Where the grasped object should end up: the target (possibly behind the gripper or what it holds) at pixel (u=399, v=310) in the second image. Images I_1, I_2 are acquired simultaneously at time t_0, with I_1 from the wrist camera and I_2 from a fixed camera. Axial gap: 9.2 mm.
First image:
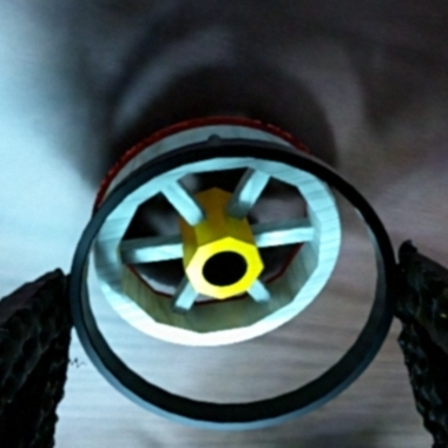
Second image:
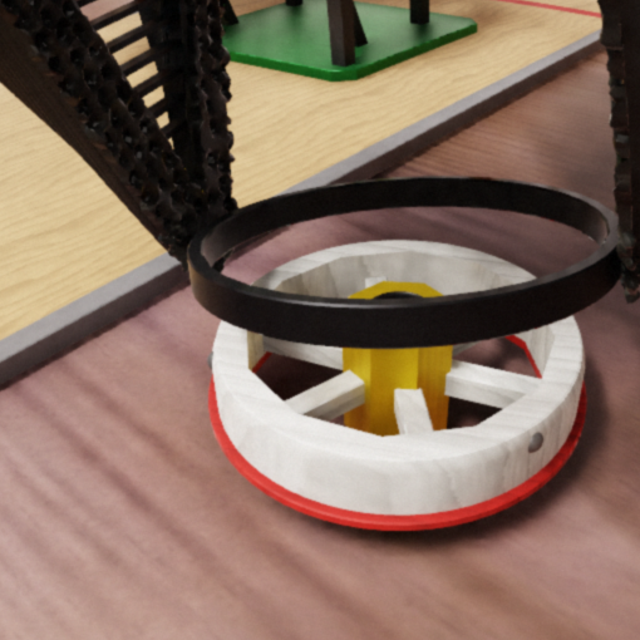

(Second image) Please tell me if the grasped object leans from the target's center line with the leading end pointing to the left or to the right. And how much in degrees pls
3 degrees right

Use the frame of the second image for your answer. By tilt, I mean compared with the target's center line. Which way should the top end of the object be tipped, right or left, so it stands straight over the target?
It should be tipped right.

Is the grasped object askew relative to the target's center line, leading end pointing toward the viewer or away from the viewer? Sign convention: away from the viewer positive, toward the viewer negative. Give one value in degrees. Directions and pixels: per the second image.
-12

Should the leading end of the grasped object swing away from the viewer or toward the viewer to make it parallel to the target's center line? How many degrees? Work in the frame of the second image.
12 degrees away

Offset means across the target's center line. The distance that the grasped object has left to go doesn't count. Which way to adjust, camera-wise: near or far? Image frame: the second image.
Near.

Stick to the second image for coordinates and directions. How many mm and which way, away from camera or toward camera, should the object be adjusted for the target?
2.0 mm toward the camera.

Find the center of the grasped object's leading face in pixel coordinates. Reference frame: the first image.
(232, 288)

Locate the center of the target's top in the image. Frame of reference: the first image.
(225, 269)

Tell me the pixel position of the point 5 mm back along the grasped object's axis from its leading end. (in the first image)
(234, 301)

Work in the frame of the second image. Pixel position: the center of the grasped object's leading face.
(406, 258)

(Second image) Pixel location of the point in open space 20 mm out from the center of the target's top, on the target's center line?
(399, 206)

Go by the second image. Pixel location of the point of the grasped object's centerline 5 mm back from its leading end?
(404, 230)

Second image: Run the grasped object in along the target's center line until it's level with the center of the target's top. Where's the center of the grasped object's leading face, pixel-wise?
(405, 304)

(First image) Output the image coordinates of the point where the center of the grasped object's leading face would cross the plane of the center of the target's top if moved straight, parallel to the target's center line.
(226, 262)
